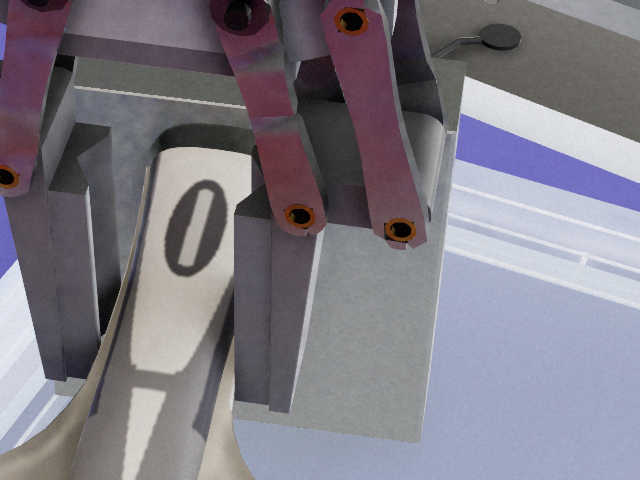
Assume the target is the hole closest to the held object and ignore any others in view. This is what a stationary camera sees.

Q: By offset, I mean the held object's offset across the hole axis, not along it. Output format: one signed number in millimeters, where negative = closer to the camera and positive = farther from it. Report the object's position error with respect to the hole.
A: 3.2
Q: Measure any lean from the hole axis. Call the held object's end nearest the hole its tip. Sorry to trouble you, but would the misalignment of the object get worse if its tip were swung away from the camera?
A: No
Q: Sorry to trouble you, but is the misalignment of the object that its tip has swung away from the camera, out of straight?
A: No
